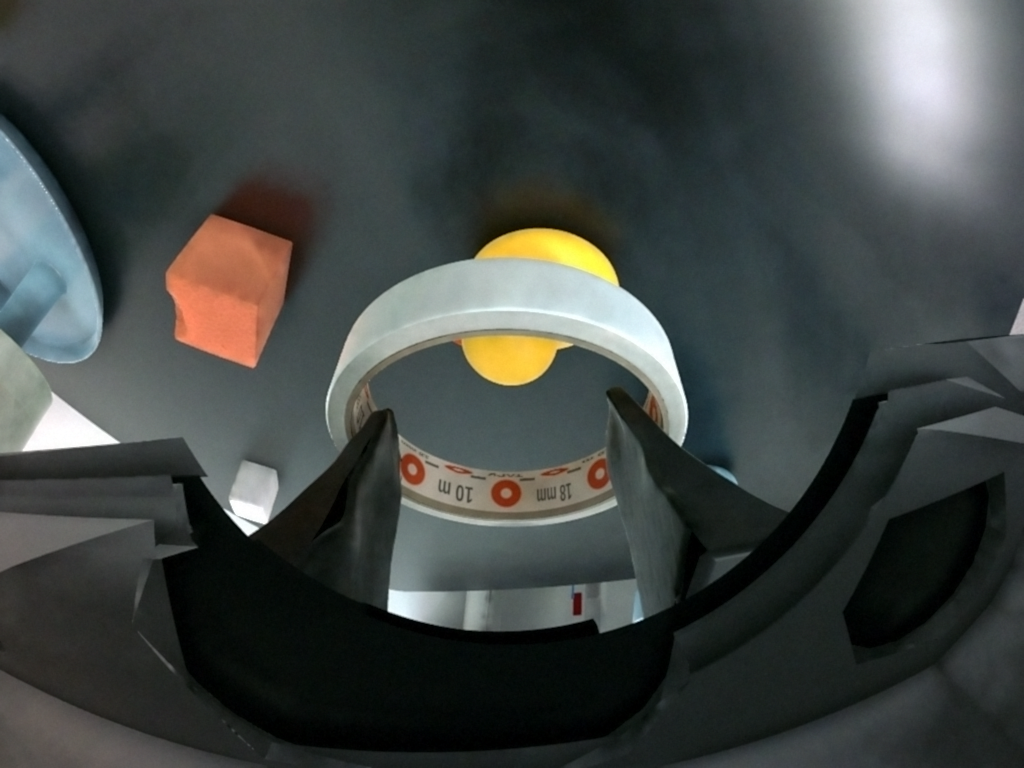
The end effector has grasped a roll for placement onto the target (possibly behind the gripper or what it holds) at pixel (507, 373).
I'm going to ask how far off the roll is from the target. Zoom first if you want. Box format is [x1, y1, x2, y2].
[280, 160, 750, 630]
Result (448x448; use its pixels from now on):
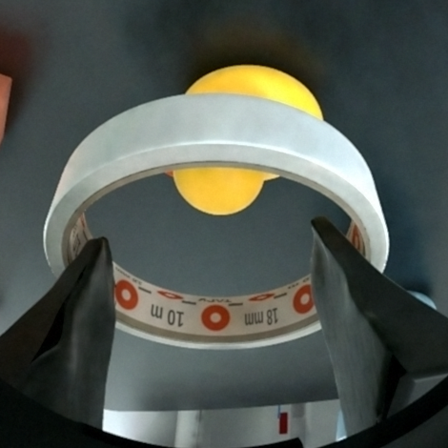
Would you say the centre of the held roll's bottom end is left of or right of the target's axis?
Right
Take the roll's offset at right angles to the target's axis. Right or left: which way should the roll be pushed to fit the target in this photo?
It should be pushed to the left.
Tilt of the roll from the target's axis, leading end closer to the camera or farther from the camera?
Farther
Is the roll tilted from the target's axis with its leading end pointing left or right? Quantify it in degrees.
Left, 2.6°
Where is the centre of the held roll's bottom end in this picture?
(217, 224)
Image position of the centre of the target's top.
(216, 203)
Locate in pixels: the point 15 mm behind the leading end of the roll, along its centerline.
(215, 267)
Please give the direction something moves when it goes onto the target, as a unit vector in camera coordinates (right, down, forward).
[0.07, -0.79, 0.61]
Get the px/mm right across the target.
3.4
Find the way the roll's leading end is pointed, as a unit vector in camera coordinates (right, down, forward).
[0.02, -0.74, 0.67]
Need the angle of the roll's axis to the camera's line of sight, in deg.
49.3°
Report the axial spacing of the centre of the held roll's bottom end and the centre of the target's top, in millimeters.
7.7 mm
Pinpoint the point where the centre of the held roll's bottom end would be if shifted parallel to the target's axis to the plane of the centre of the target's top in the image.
(219, 203)
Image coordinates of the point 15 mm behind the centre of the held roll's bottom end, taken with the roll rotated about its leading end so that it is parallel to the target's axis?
(213, 270)
